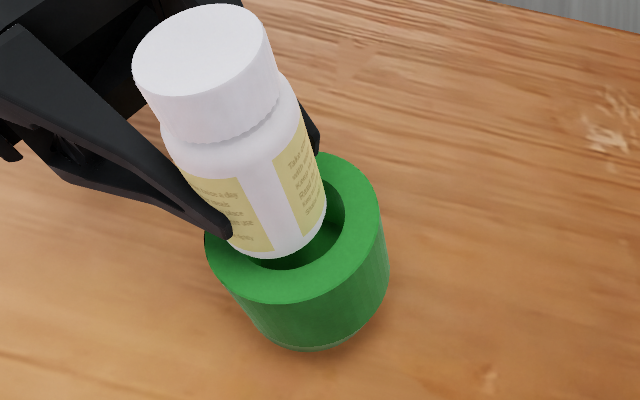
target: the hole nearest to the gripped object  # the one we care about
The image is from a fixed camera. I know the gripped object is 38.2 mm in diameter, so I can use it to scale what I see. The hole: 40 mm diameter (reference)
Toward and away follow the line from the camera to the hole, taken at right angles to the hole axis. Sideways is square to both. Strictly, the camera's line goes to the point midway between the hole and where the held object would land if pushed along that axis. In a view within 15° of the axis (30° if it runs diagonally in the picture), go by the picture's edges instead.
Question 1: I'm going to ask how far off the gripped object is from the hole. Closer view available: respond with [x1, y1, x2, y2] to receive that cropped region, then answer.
[80, 0, 450, 370]
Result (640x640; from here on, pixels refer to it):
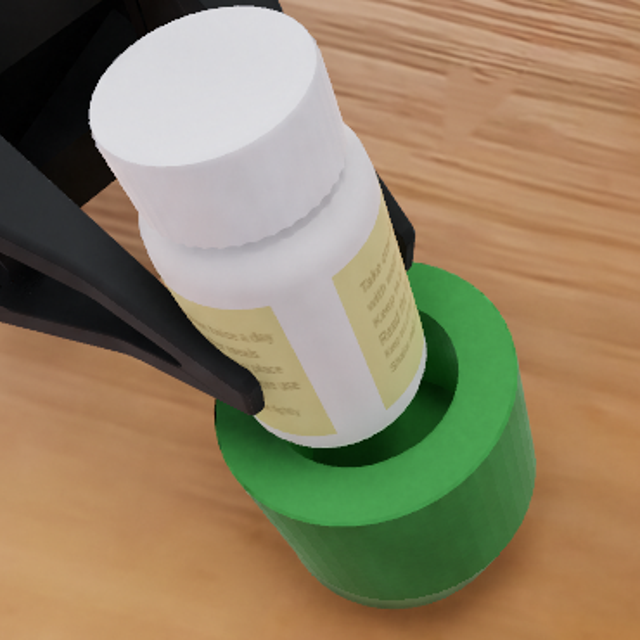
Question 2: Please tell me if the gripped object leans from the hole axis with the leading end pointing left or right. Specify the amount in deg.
Left, 1°
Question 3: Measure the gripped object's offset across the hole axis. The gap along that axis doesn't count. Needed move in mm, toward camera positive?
3.1 mm
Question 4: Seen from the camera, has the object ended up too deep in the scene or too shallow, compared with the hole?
Too deep
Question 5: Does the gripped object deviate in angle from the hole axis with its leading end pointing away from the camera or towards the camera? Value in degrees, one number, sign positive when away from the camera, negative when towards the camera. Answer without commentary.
1
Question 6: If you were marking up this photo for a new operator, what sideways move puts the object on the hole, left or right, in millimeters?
Right, 3.7 mm
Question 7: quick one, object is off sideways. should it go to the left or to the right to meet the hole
to the right
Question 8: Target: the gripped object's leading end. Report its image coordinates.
(338, 371)
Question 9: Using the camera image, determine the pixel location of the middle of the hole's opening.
(361, 378)
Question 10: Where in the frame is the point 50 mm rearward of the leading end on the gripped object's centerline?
(259, 204)
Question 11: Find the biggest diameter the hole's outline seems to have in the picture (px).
197 px
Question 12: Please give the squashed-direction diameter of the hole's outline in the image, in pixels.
159 px
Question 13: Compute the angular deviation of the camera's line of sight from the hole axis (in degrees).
36°
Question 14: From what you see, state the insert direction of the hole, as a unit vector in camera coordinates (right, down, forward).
[0.19, 0.56, 0.80]
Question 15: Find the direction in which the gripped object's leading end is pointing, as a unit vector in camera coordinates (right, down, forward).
[0.18, 0.55, 0.81]
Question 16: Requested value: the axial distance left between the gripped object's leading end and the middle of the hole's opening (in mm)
1.5 mm
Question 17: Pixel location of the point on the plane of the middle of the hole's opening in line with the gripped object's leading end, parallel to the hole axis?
(340, 375)
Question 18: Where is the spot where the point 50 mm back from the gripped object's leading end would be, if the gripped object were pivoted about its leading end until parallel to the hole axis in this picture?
(255, 203)
